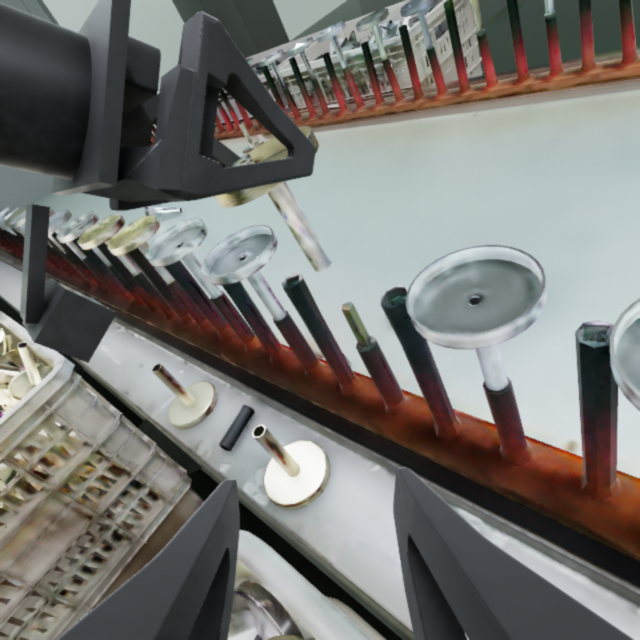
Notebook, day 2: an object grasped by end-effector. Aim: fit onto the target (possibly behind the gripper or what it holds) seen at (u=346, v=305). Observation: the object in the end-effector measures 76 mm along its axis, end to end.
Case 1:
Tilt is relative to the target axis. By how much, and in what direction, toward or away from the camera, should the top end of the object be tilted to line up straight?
4° toward the camera
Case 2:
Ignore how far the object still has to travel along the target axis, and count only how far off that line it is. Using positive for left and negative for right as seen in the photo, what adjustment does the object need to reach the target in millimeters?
-2 mm
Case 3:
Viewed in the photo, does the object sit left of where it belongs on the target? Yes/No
Yes
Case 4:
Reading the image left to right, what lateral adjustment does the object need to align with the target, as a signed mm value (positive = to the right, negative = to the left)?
+2 mm
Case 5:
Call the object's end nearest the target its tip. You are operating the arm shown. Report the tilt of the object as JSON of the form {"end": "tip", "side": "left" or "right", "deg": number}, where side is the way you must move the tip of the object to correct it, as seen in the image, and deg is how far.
{"end": "tip", "side": "left", "deg": 3}
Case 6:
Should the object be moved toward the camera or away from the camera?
toward the camera
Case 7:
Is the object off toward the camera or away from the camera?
away from the camera
